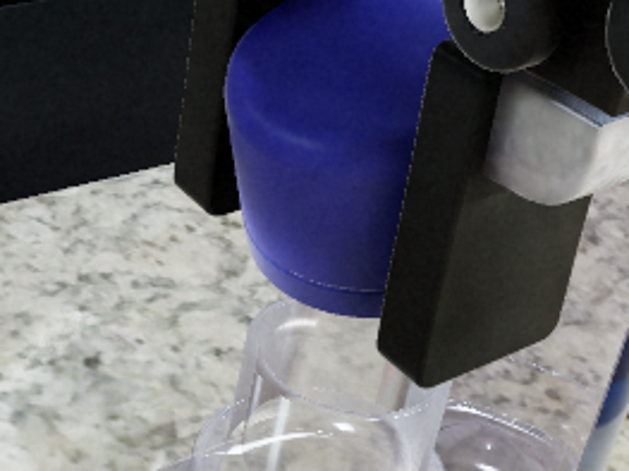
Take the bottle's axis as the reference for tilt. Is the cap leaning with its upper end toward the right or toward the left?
Its upper end is leaning toward the left.
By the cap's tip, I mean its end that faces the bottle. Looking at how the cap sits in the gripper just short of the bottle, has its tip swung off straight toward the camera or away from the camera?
Its tip has swung 15° away from the camera.
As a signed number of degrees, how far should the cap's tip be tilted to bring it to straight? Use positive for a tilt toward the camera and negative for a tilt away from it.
+15°
